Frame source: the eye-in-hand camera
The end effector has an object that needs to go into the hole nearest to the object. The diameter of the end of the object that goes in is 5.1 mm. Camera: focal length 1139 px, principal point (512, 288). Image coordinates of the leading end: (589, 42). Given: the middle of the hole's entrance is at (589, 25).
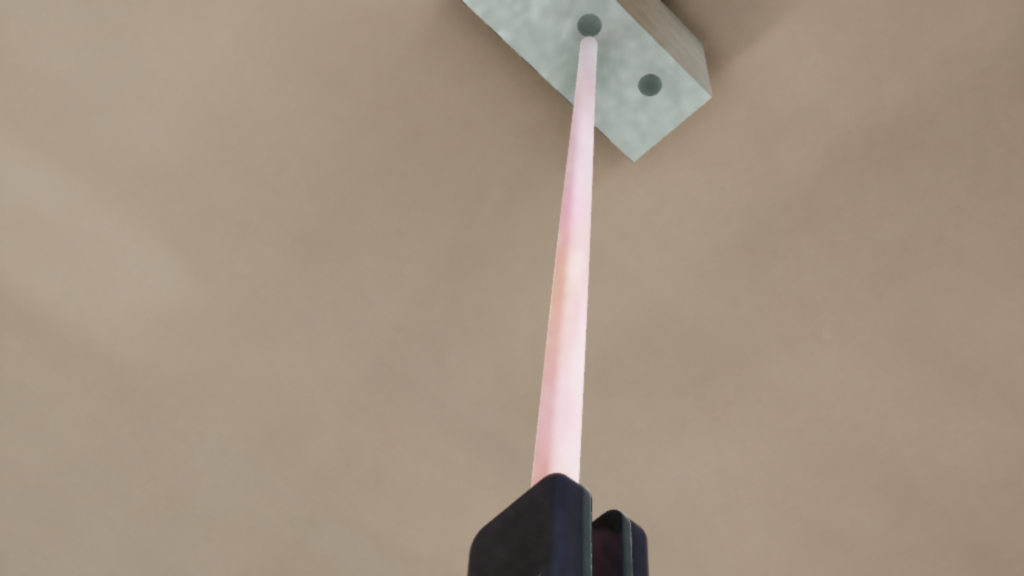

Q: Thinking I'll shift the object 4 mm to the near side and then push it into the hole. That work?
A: Yes. It's already straight, so go ahead.
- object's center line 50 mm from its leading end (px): (582, 123)
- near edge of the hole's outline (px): (589, 13)
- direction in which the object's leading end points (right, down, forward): [0.09, -0.58, 0.81]
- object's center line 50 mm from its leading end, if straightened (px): (587, 118)
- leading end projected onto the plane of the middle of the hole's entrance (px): (589, 40)
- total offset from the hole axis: 4 mm
